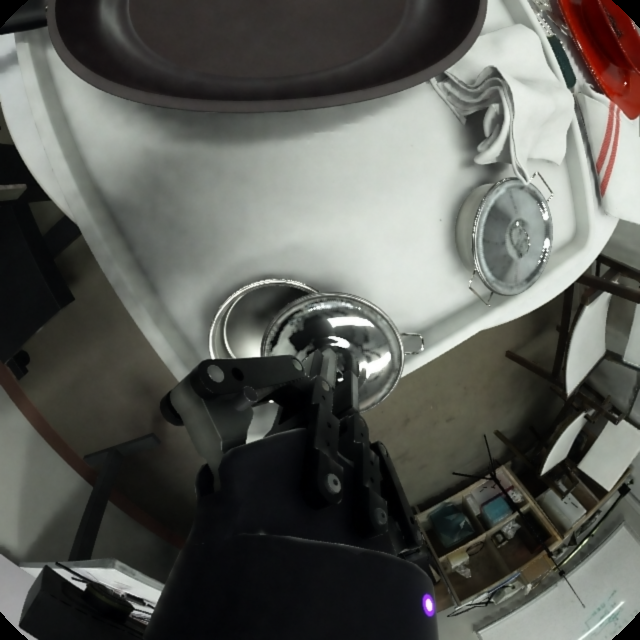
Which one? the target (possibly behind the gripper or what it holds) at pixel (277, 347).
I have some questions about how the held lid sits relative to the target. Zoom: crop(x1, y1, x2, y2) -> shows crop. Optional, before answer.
crop(130, 190, 460, 520)
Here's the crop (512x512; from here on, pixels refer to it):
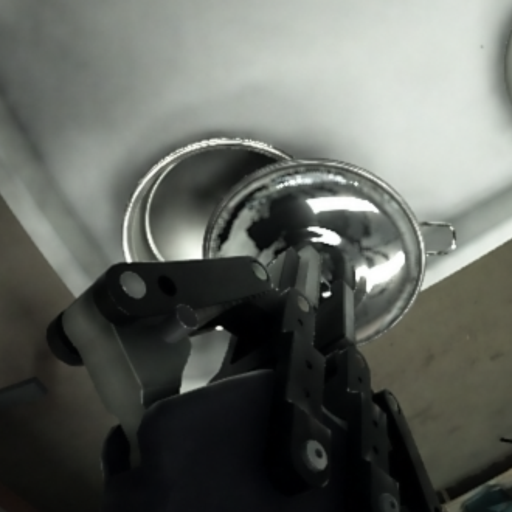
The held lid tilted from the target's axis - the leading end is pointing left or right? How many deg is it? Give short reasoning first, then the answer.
Leading end at (313, 266)
10 mm back along its center line: (311, 278)
If it were straight, that would be at (318, 278)
The difference has a component of 6.4 px left
At about 2.48 px/mm, that's 6.4 / 2.48 = 2.6 mm
Its back end leans asin(2.6 / 10) = 15° that way, so its leading end points right
Answer: Right, 15°
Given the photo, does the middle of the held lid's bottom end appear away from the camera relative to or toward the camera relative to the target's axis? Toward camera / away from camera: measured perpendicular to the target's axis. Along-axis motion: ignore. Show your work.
Leading end at (313, 266), target at (228, 244)
Gap along the axis ≈ 23.2 mm
Pushed straight on, it lands at (302, 241)
Its miss has a component of 16.9 px away from the camera
Scale that way ≈ 1.92 px/mm
Offset = 16.9 / 1.92 = 8.8 mm
Answer: Away
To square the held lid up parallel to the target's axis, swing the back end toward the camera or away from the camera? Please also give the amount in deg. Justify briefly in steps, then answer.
Leading end at (313, 266)
10 mm back along its center line: (311, 278)
If it were straight, that would be at (318, 278)
The difference has a component of 1.4 px toward the camera
At about 2.05 px/mm, that's 1.4 / 2.05 = 0.7 mm
Its back end leans asin(0.7 / 10) = 4° that way, so its leading end points away from the camera
Answer: Away, 4°
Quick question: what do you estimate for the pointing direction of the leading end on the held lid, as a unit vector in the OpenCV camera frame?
[0.08, -0.37, 0.92]
